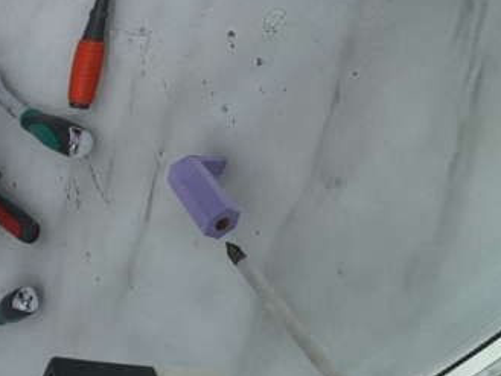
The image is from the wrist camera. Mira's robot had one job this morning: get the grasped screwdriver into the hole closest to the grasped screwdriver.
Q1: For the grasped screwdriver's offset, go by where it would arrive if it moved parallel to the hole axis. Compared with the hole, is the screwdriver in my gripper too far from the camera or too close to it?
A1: It's too far from the camera.

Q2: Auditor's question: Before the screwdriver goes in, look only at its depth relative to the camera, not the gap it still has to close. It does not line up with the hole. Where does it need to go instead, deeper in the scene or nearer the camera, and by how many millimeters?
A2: Nearer the camera, 3.3 mm

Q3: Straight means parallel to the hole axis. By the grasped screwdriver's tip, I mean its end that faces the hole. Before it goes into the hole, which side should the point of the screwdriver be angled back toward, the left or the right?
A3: It should be angled back toward the right.

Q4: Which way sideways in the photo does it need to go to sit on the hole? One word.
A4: right

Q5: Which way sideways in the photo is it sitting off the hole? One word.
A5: left
